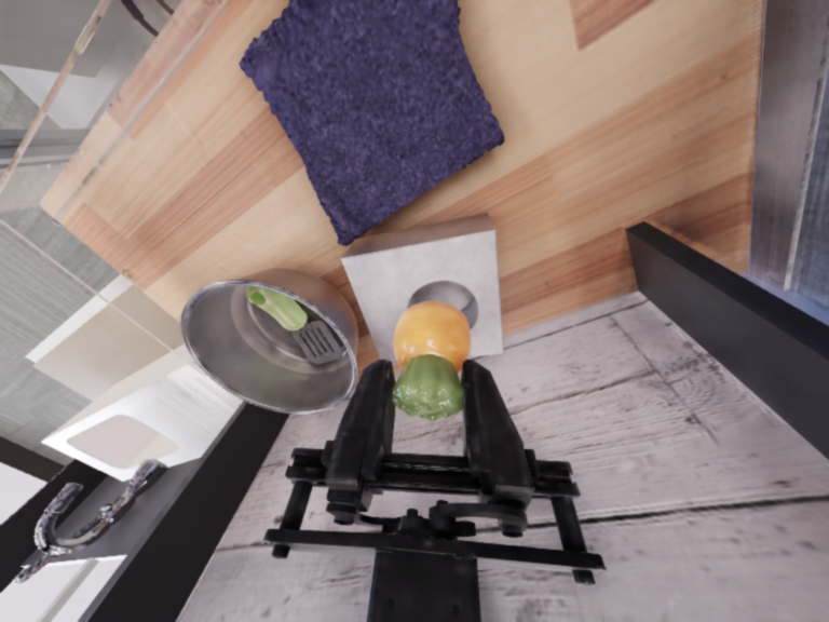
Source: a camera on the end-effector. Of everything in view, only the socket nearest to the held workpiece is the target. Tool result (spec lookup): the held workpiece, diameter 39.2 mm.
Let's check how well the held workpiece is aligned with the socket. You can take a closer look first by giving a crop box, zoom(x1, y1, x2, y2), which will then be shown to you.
zoom(320, 200, 560, 440)
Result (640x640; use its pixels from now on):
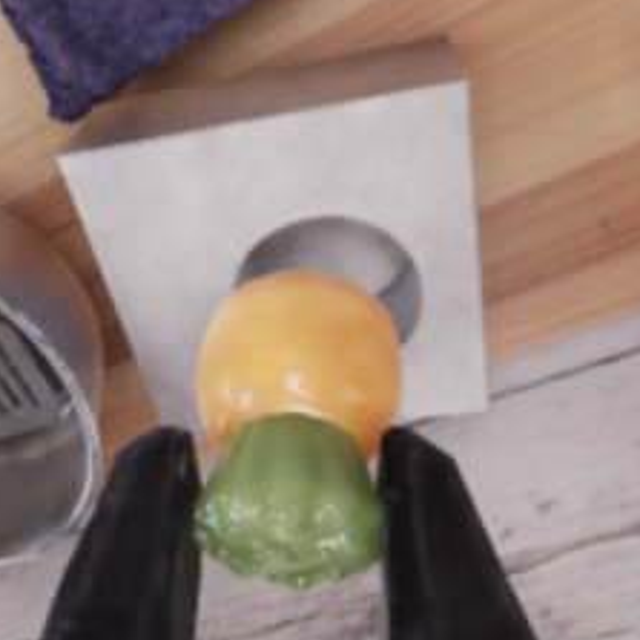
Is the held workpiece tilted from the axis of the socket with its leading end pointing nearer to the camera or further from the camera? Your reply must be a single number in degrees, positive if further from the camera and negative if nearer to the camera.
-9.8
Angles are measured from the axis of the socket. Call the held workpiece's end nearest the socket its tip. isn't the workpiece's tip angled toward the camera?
yes
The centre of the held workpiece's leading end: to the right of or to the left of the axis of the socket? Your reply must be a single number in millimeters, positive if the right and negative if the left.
-4.8
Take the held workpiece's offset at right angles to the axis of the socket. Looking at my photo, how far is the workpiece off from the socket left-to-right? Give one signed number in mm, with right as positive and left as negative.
-4.8 mm
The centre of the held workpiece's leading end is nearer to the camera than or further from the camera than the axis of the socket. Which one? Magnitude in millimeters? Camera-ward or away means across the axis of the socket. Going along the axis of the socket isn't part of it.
Nearer, 6.1 mm
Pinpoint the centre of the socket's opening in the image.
[326, 302]
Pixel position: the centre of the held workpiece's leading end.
[302, 332]
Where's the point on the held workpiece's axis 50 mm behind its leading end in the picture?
[289, 571]
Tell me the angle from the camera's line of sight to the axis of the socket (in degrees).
34.2°
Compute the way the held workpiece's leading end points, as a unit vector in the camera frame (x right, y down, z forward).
[0.09, -0.69, 0.72]
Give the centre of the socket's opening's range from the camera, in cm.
16.7 cm
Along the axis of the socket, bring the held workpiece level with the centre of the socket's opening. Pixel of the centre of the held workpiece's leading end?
[306, 278]
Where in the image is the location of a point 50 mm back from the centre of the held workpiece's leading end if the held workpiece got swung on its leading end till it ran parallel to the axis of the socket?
[287, 539]
